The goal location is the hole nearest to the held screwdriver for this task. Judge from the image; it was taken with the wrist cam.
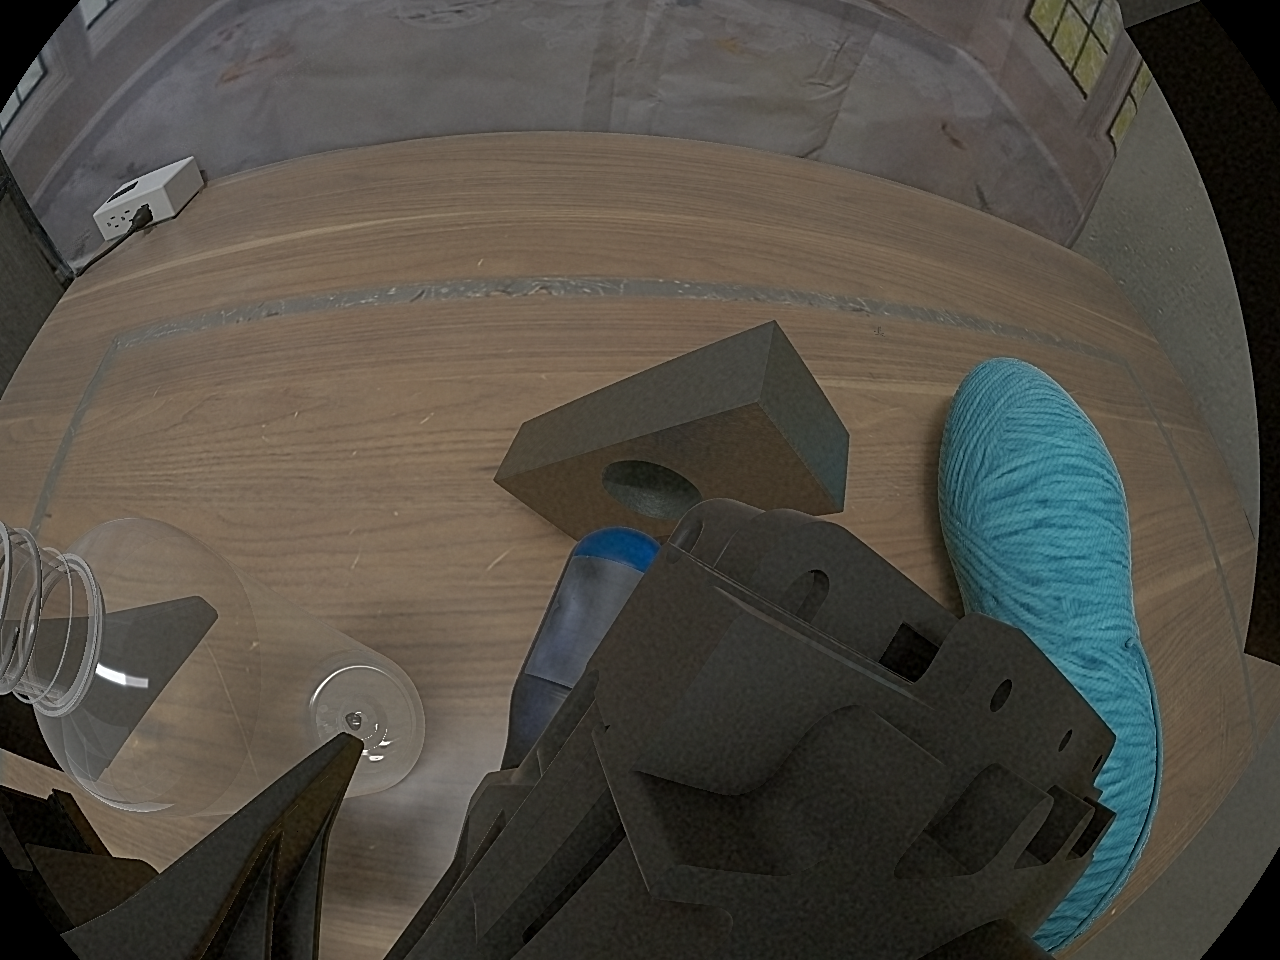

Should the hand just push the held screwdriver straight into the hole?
Yes. It's lined up and straight, so guide it straight in.
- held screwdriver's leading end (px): (635, 537)
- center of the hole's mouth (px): (651, 492)
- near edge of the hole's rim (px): (660, 465)
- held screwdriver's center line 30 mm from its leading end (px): (602, 625)
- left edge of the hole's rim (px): (600, 475)
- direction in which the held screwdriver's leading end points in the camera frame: [0.31, -0.81, 0.50]
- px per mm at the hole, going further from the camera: 1.5
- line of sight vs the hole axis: 61°
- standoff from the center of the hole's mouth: 17 mm
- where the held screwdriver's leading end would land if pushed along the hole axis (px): (650, 492)
